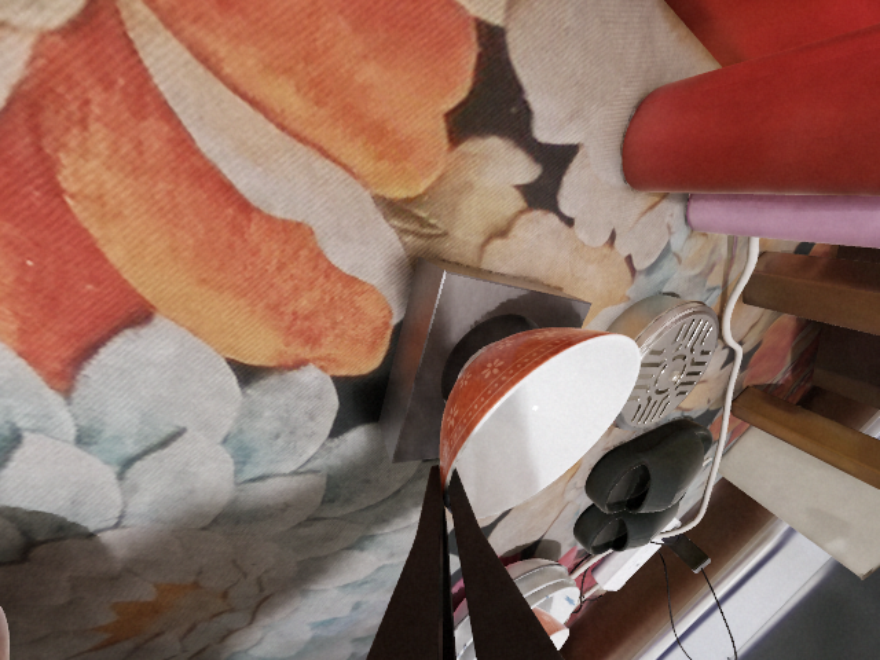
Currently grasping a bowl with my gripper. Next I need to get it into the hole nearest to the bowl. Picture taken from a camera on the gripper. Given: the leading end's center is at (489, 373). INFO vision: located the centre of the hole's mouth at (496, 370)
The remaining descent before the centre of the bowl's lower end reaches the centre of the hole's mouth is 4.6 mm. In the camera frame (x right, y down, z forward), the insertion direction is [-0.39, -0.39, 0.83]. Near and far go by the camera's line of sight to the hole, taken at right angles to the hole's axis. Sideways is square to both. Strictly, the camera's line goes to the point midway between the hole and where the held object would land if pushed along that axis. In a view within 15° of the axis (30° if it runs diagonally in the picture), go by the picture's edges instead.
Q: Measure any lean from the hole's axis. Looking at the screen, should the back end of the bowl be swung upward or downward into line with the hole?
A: upward
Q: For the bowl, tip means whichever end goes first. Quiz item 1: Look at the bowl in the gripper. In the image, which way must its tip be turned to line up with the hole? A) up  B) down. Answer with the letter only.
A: B
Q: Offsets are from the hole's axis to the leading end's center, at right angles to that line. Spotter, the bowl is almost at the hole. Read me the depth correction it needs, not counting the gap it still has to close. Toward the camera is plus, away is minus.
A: -8 mm
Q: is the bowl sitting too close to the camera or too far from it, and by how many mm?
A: too close to the camera, 8 mm
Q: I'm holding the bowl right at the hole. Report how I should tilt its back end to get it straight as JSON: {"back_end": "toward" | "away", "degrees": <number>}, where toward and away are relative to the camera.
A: {"back_end": "toward", "degrees": 9}
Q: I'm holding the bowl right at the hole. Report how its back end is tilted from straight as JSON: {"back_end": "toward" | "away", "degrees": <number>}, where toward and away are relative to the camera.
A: {"back_end": "away", "degrees": 9}
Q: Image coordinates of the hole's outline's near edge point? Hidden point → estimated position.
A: (462, 337)
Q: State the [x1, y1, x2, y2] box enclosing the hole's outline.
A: [441, 314, 545, 420]
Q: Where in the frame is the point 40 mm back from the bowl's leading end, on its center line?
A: (537, 424)
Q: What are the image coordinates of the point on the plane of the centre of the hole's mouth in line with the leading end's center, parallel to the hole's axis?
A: (485, 369)
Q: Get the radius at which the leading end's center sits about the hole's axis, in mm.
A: 9 mm
